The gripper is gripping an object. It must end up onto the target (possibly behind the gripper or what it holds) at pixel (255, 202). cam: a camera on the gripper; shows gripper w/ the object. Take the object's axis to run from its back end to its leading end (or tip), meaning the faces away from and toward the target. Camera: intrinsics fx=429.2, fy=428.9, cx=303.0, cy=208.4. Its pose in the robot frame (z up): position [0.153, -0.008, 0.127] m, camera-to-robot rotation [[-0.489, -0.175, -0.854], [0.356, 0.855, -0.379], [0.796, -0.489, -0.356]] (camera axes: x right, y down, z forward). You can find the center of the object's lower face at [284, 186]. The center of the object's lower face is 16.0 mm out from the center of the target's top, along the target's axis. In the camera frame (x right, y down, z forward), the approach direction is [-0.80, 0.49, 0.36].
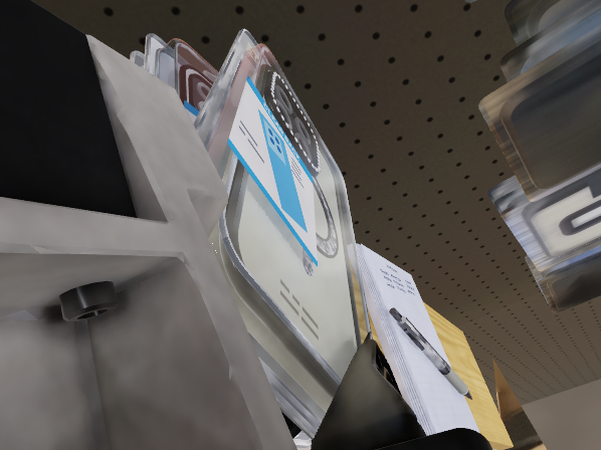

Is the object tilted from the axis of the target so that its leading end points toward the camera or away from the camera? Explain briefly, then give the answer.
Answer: If it were straight, the object would be seen about 69° from end-on
It's seen about 74° from end-on
Its back end leans 74 - 69 = 5° away from the camera, so its leading end points toward the camera
=> toward

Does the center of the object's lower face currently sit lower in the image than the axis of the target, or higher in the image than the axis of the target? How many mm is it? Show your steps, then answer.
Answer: Leading end at [284, 186], target at [255, 202]
Gap along the axis ≈ 16.0 mm
Pushed straight on, it lands at [257, 204]
Its miss has a component of 2.8 px down in the image
Scale that way ≈ 2.21 px/mm
Offset = 2.8 / 2.21 = 1.3 mm
=> lower, 1.3 mm

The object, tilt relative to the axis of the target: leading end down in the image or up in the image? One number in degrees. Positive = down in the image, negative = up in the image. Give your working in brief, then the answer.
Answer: Leading end at [284, 186]
10 mm back along its center line: [304, 177]
If it were straight, that would be at [302, 175]
The difference has a component of 2.7 px down in the image
At about 2.31 px/mm, that's 2.7 / 2.31 = 1.2 mm
Its back end leans asin(1.2 / 10) = 7° that way, so its leading end points up in the image
=> -7

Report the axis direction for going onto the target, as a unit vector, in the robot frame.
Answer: [0.00, 0.00, -1.00]

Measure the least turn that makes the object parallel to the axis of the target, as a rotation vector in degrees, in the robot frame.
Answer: [4, 7, 0]

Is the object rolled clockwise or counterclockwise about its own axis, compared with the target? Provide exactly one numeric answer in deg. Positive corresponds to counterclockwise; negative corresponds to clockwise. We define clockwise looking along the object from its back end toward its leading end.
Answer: -19
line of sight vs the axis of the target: 64°
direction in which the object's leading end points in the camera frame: [-0.87, 0.41, 0.27]
